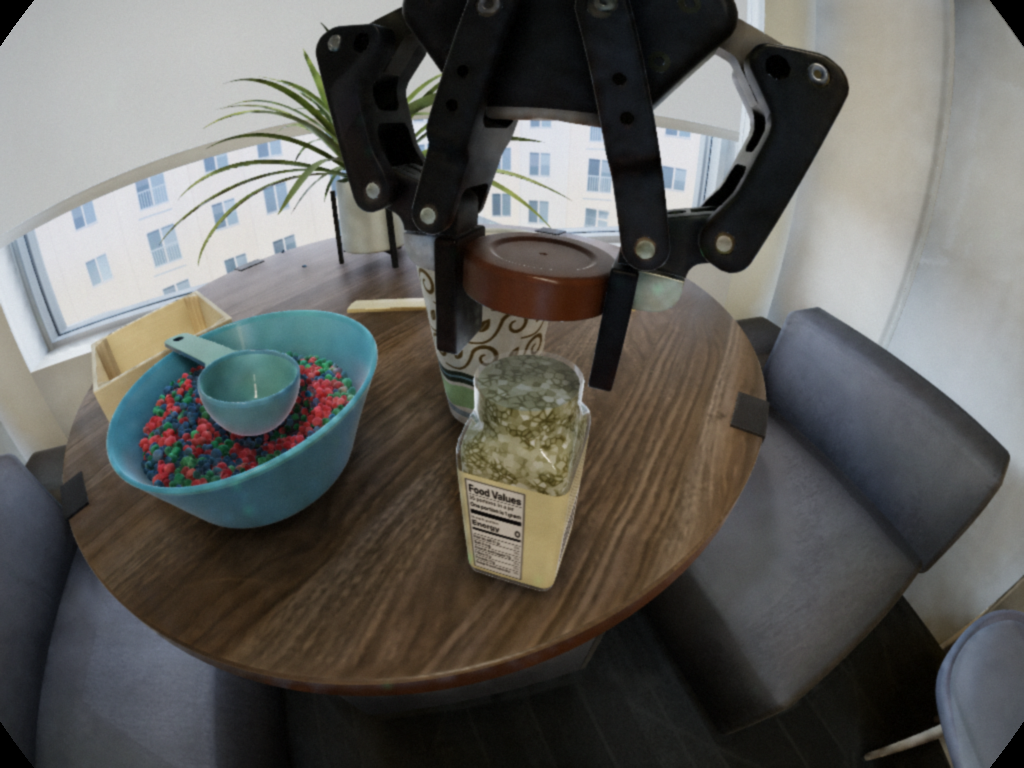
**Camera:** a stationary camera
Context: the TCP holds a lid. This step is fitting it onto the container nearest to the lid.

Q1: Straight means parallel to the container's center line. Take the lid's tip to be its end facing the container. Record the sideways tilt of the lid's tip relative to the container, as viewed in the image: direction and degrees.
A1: Left, 5°
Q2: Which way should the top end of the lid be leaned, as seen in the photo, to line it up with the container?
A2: Left
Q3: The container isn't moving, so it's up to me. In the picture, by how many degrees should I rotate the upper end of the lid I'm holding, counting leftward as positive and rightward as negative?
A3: 5°
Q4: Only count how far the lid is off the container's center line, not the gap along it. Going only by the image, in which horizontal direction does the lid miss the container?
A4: Rightward
